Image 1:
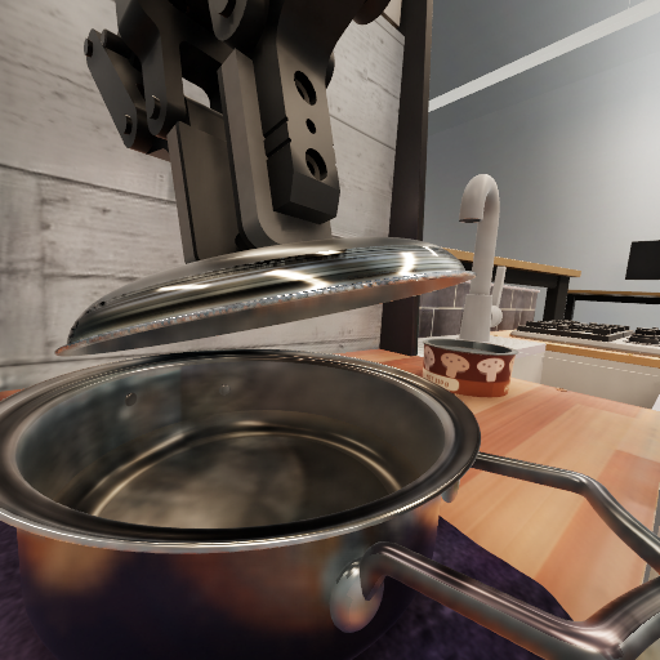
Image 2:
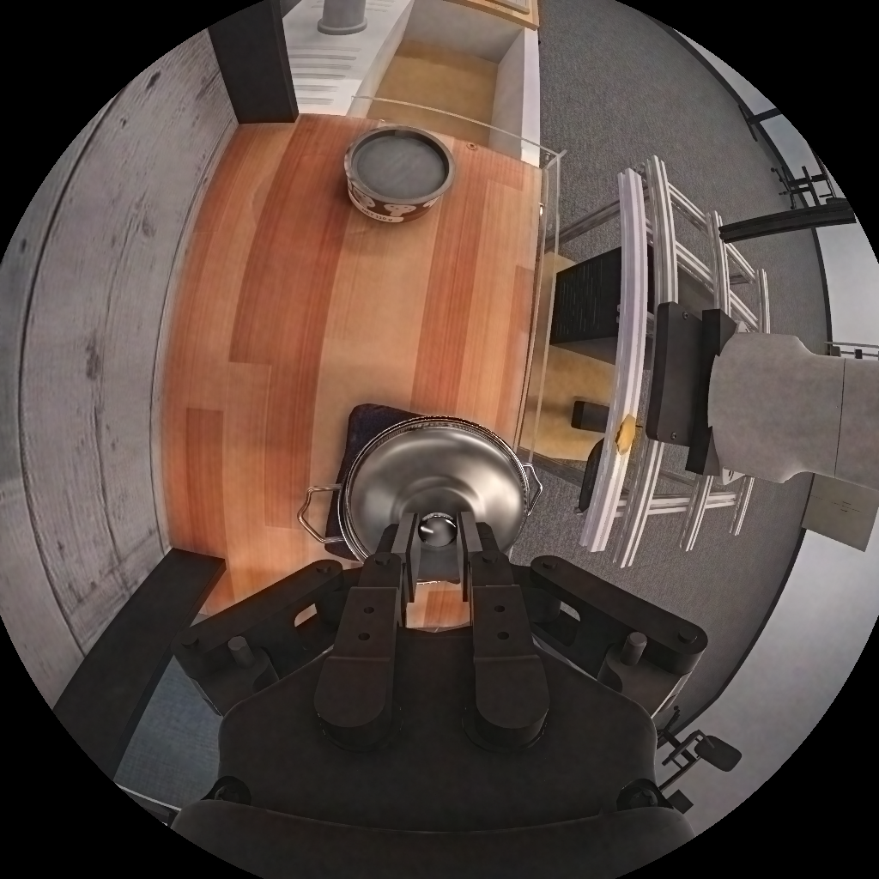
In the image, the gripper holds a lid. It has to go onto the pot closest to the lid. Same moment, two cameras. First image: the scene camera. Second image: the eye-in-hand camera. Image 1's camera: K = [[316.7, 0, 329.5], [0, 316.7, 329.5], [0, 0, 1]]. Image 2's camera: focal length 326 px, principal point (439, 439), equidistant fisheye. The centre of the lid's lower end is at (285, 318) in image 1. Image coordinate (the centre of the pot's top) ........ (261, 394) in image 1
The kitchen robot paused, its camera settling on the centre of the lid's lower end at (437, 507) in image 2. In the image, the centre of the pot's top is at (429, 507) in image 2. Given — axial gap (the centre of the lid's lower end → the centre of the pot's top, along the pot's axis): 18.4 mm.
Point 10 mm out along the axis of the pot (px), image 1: (262, 354)
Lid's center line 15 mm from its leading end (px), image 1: (273, 261)
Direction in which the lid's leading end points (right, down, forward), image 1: [0.19, 0.98, 0.02]
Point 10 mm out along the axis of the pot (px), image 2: (434, 514)
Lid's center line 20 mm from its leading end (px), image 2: (437, 529)
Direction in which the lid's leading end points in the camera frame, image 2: [-0.01, -0.26, 0.96]
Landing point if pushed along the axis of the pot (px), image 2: (428, 495)
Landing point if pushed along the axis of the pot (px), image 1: (282, 388)

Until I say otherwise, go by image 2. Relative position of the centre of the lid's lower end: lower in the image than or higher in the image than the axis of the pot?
Higher

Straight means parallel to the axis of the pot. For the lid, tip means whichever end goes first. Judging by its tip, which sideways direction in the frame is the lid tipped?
Right

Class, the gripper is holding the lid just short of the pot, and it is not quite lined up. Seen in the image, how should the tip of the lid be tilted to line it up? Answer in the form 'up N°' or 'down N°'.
down 5°

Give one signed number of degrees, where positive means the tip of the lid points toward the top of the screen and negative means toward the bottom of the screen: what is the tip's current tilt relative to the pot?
5
